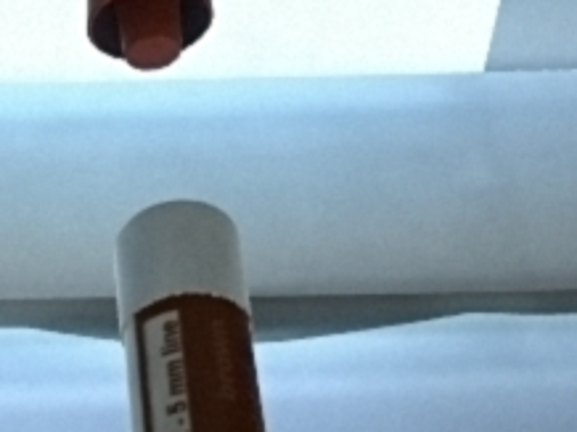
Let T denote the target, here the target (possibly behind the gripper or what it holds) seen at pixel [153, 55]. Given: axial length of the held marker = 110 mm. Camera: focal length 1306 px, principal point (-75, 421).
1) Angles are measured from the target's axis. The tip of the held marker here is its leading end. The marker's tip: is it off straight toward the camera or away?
Away, by 14°.
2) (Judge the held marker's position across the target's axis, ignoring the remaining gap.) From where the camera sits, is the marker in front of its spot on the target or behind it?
behind
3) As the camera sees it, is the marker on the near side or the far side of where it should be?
the far side
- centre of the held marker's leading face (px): (175, 239)
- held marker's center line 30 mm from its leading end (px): (196, 414)
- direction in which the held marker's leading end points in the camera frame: [0.01, -0.83, 0.55]
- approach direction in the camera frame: [-0.04, -0.94, 0.34]
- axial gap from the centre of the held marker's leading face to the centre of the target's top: 28.8 mm
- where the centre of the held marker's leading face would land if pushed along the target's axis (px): (155, 68)
